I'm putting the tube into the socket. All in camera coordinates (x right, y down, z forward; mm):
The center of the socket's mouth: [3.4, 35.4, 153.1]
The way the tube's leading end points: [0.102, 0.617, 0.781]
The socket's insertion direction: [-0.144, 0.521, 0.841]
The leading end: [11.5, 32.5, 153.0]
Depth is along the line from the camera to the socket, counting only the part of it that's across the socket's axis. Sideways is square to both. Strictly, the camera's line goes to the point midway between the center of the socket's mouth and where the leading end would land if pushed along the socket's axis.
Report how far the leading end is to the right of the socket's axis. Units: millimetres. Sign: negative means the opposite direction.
6

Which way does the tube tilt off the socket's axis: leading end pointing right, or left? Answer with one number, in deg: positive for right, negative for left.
16

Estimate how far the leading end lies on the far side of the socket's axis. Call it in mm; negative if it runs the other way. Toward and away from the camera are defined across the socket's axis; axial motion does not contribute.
6
